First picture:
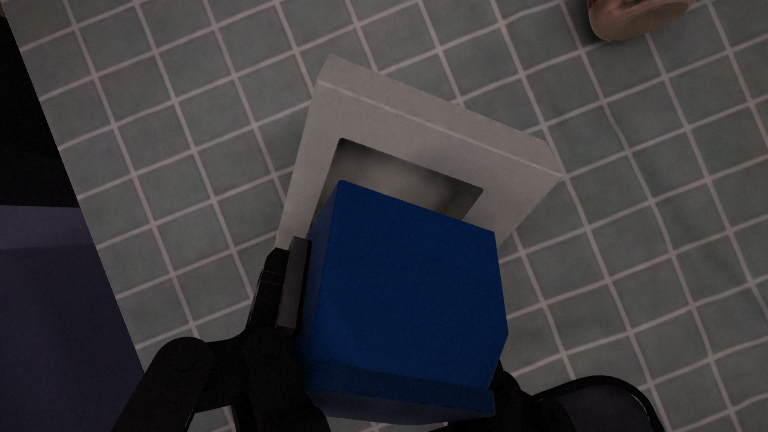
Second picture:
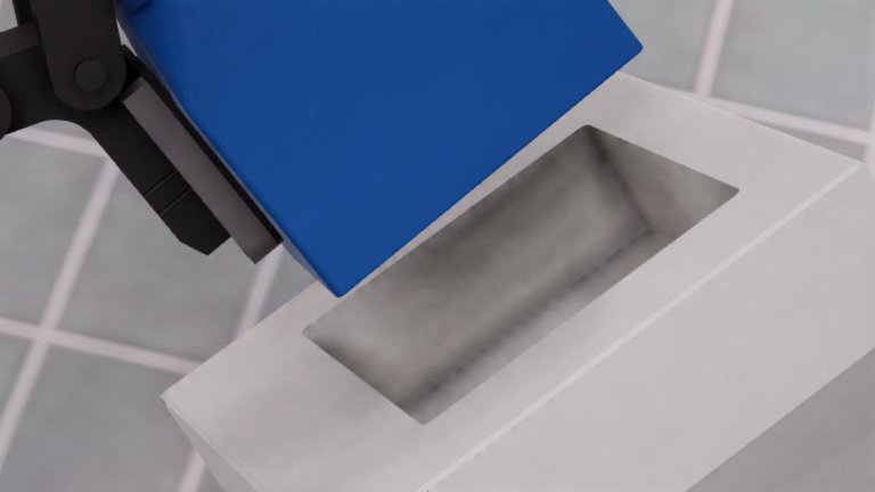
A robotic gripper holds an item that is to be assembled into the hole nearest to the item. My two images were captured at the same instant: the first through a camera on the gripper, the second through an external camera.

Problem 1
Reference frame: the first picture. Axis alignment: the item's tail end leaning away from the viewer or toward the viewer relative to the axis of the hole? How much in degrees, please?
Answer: 13° away
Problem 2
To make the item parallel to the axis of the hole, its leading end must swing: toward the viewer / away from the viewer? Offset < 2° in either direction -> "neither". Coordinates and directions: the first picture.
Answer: away
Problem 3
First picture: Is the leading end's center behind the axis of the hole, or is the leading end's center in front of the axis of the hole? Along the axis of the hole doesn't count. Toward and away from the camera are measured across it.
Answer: in front
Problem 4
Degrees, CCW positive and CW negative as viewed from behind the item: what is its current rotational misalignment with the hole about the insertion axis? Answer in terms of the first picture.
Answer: -5°
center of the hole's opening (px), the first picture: (387, 217)
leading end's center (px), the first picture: (385, 246)
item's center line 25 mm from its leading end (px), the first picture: (381, 304)
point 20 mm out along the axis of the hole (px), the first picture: (384, 249)
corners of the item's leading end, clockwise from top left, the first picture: (339, 178), (496, 232), (414, 289), (293, 257)
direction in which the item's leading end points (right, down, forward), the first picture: [0.06, -0.82, 0.57]
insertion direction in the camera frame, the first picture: [0.06, -0.67, 0.74]
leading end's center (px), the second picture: (459, 159)
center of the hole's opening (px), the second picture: (510, 264)
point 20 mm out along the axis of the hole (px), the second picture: (451, 170)
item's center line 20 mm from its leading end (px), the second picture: (384, 65)
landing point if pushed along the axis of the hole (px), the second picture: (525, 266)
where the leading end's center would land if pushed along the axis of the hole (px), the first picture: (388, 210)
